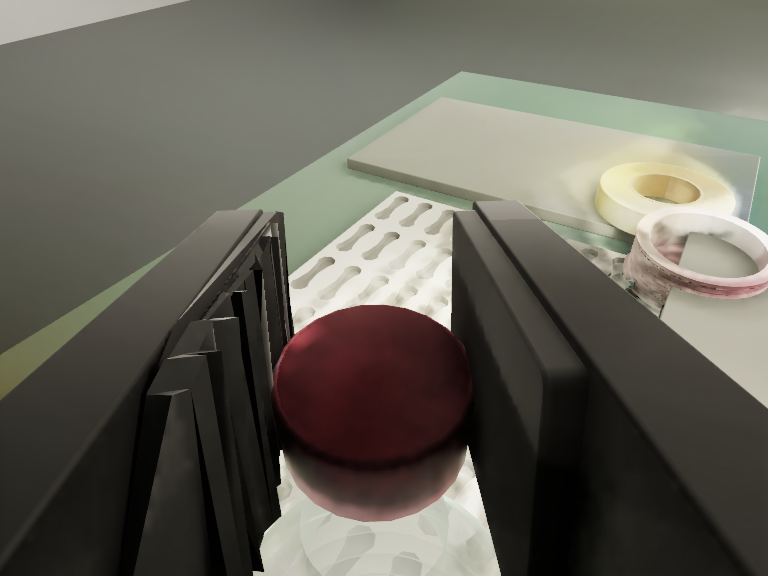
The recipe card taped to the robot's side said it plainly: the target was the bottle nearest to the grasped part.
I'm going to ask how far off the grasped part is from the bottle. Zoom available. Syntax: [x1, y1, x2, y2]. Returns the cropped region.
[210, 216, 570, 576]
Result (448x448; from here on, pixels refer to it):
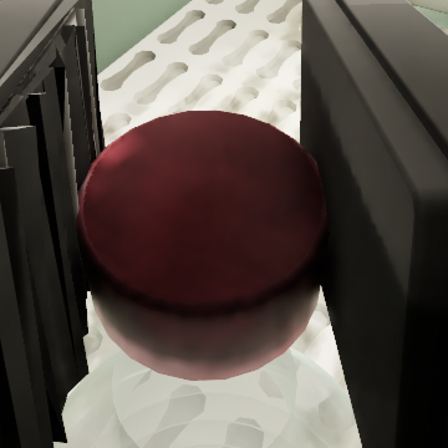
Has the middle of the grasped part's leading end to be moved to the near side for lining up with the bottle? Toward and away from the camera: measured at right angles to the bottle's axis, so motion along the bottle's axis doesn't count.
yes
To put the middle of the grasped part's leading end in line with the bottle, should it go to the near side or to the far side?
near side
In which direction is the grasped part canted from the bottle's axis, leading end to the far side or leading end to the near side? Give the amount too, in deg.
6° to the far side
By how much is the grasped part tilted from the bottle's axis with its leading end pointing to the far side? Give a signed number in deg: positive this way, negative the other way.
6
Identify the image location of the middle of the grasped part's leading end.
(205, 272)
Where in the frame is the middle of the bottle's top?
(204, 375)
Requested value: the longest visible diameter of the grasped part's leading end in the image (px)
229
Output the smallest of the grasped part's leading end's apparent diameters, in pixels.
201
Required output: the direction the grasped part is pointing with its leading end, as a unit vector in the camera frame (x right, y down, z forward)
[0.01, 0.73, 0.69]
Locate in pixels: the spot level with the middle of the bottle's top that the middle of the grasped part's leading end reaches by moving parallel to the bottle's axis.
(208, 345)
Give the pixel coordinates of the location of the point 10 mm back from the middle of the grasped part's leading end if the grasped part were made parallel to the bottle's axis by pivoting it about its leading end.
(204, 210)
